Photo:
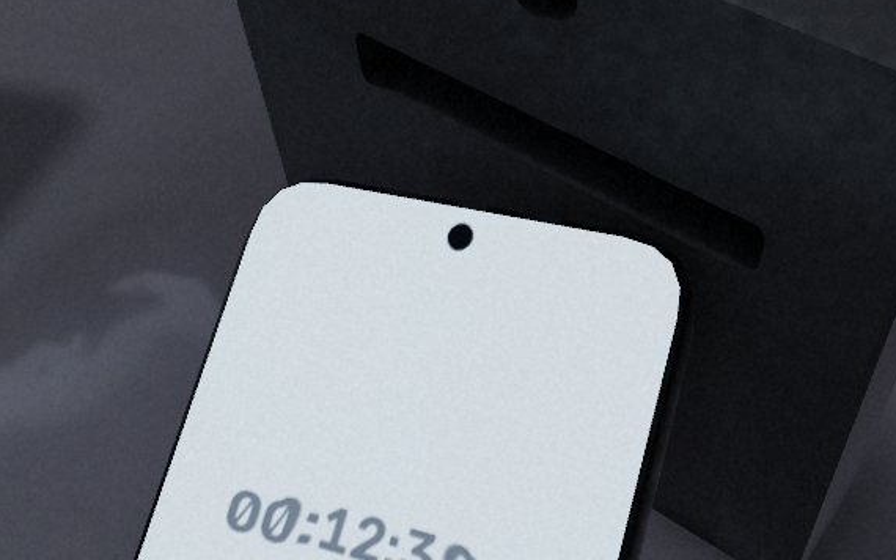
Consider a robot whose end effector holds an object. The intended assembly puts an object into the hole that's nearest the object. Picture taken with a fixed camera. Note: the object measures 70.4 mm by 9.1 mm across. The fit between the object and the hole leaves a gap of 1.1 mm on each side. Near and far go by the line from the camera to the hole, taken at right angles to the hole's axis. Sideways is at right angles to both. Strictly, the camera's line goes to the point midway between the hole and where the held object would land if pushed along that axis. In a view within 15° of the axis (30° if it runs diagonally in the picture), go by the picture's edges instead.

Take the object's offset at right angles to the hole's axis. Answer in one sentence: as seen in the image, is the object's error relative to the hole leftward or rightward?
Its error is leftward.
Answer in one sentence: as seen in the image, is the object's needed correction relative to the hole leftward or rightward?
Its needed correction is rightward.
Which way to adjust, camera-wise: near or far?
Near.
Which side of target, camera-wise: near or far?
Far.
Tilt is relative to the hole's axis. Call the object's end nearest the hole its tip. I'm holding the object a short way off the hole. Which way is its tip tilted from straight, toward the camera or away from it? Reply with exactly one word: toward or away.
toward
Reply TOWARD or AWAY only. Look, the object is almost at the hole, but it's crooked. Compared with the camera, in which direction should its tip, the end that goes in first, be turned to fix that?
AWAY
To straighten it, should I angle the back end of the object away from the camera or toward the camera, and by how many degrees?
Toward the camera, 10.1 degrees
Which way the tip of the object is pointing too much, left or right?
It points too much to the left.
